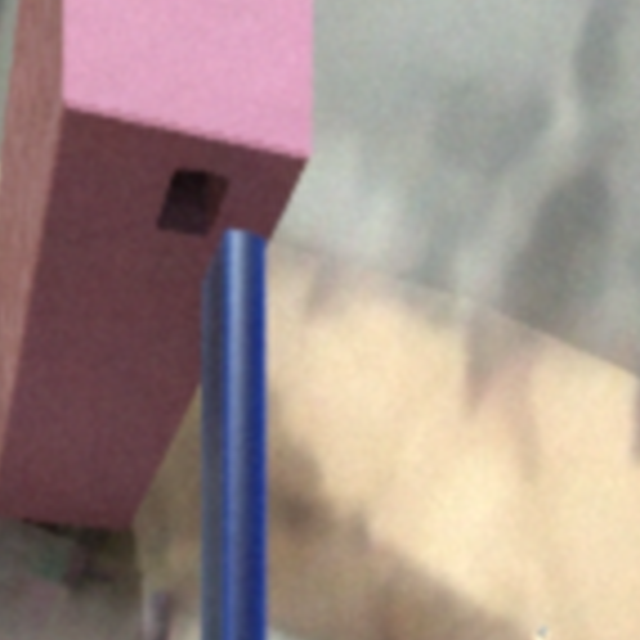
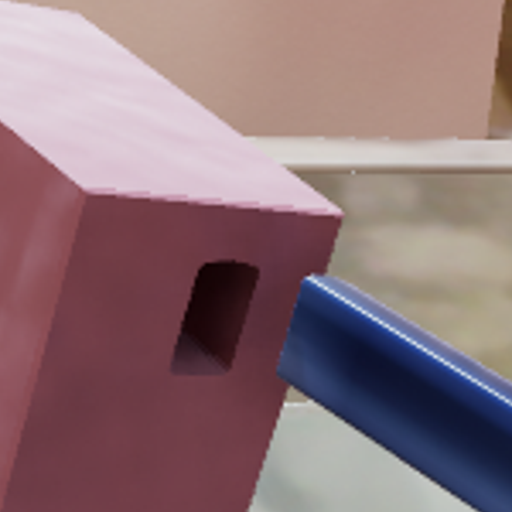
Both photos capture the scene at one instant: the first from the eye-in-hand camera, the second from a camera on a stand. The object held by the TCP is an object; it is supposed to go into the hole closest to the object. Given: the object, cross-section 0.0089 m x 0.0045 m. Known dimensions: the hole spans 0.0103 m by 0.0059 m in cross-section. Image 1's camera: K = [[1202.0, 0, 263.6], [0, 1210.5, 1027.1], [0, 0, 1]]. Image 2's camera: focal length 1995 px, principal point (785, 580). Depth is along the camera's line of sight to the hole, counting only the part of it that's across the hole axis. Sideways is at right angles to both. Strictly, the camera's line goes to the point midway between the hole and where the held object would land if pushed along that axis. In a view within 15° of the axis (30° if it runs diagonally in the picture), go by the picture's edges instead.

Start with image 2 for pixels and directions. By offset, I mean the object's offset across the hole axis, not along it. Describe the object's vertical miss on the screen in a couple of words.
Too far up
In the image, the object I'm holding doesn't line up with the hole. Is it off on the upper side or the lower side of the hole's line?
upper
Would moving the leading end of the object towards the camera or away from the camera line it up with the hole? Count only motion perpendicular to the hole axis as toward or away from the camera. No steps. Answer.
Towards
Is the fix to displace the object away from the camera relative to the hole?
No
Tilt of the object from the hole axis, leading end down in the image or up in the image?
Down
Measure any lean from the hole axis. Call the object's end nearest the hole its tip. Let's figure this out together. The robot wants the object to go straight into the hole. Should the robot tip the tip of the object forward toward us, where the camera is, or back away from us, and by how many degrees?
Forward toward us, 4 degrees.
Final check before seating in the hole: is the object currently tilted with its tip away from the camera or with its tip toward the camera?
It is tilted with its tip 4° away from the camera.
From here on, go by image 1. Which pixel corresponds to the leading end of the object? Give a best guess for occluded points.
(233, 260)
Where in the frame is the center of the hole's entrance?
(192, 203)
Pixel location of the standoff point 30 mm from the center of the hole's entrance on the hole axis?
(192, 496)
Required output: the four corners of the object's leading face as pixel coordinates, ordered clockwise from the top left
(226, 224), (269, 235), (240, 293), (200, 283)
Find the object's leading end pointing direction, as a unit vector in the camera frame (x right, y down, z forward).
[0.00, -1.00, 0.08]
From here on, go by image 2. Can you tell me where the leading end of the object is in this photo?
(310, 327)
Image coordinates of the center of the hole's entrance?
(215, 318)
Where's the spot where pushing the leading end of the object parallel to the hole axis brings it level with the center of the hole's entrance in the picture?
(262, 288)
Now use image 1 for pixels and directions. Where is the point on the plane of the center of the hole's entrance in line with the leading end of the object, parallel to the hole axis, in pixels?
(233, 192)
